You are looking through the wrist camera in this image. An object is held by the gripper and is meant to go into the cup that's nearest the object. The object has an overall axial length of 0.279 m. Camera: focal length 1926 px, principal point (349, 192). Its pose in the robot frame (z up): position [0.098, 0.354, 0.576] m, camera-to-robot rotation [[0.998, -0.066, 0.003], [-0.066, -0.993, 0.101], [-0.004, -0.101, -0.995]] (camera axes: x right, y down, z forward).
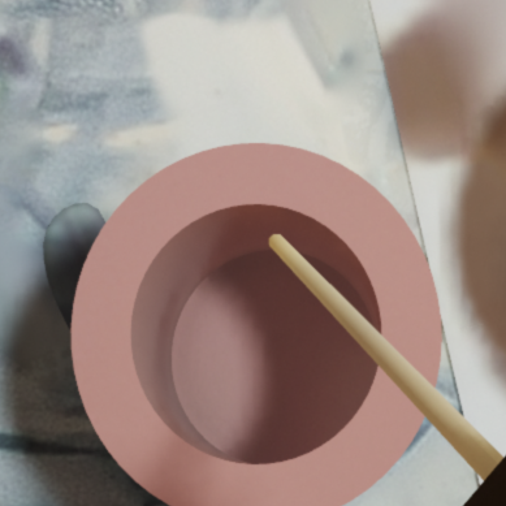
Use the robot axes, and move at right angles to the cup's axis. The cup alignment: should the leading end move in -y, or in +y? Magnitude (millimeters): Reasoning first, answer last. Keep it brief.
Move right ≈ -5.0 mm, along [1.00, -0.07, 0.00]
Move down in the image ≈ 17.6 mm, along [-0.07, -1.00, 0.00]
y: -5.0 × -0.07 + 17.6 × -1.0 = -17.2 mm
Answer: 17.2 mm -y

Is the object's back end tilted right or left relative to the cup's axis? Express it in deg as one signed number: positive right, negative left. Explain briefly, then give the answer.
Leading end at (276, 241)
50 mm back along its center line: (310, 276)
If it were straight, that would be at (264, 220)
The difference has a component of 45.1 px right
At about 5.74 px/mm, that's 45.1 / 5.74 = 7.9 mm
Its back end leans asin(7.9 / 50) = 9° that way, so its leading end points left
Answer: 9

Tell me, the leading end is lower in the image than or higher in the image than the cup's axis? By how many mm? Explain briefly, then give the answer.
Leading end at (276, 241), cup at (257, 333)
Gap along the axis ≈ 21.9 mm
Pushed straight in, it lands at (280, 249)
Its miss has a component of 83.5 px up in the image
Scale that way ≈ 4.75 px/mm
Offset = 83.5 / 4.75 = 17.6 mm
Answer: 17.6 mm higher

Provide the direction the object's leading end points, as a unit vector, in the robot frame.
[-0.14, 0.21, -0.97]

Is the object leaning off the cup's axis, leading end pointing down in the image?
no

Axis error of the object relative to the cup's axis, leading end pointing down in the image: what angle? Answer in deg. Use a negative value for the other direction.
-11

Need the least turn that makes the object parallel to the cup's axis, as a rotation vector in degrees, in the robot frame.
[-12, -8, 0]

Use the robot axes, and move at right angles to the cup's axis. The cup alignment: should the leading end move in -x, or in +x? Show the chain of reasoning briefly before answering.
Move right ≈ -5.0 mm, along [1.00, -0.07, 0.00]
Move down in the image ≈ 17.6 mm, along [-0.07, -1.00, 0.00]
x: -5.0 × 1.0 + 17.6 × -0.07 = -6.2 mm
Answer: -x

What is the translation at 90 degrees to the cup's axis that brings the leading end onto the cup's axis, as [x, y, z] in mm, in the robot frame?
[-6.1, -17.2, 0.0]
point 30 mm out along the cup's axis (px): (249, 328)
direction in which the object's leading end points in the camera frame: [-0.15, -0.10, 0.98]
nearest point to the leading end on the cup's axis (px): (251, 330)
